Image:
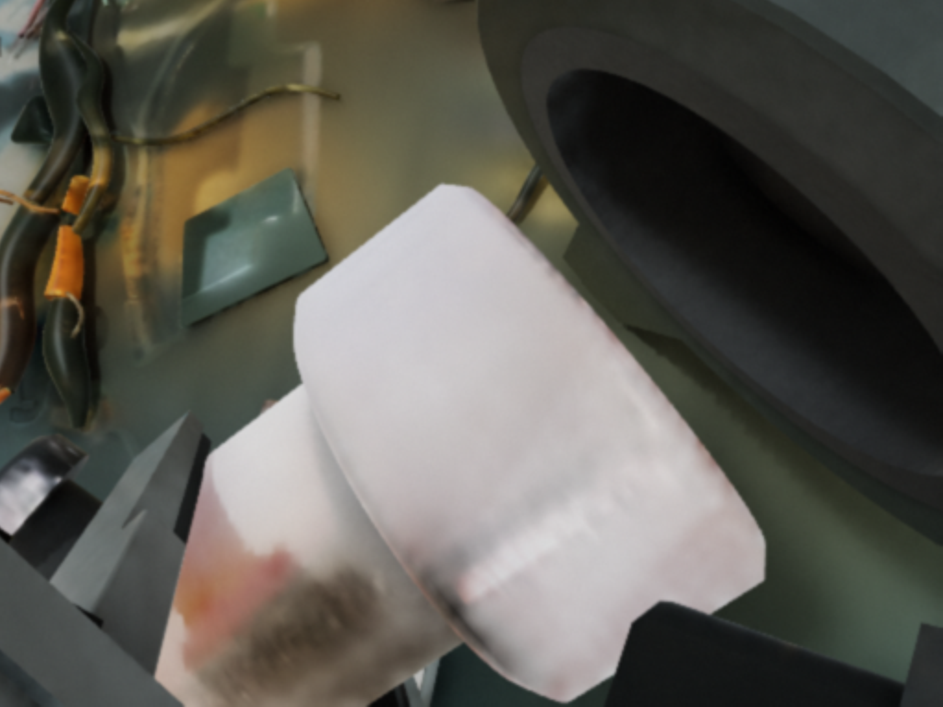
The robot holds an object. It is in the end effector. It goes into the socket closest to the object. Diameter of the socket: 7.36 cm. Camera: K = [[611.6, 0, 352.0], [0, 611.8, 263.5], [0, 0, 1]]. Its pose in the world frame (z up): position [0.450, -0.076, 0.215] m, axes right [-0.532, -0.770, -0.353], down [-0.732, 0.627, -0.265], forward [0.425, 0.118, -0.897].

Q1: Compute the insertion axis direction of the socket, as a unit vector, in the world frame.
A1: [0.00, -1.00, 0.00]
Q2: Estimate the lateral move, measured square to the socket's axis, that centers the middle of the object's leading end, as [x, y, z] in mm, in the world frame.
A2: [-0.4, 0.0, 3.3]
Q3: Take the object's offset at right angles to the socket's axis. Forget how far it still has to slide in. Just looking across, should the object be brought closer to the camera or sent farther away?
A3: closer
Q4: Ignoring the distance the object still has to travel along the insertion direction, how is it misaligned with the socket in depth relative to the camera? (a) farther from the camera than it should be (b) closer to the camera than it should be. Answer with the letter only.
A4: a
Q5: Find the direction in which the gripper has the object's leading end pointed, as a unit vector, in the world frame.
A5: [-0.02, -1.00, 0.00]
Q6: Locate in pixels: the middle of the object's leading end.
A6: (593, 349)
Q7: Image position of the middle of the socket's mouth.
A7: (707, 264)
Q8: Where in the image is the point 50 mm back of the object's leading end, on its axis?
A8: (352, 520)
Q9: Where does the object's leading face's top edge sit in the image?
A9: (463, 191)
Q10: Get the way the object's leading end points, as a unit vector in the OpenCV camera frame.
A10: [0.78, -0.61, -0.13]
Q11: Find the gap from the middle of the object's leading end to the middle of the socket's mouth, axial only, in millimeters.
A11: 21.1 mm
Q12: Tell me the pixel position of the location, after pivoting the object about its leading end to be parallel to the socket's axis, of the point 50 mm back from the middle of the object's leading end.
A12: (356, 527)
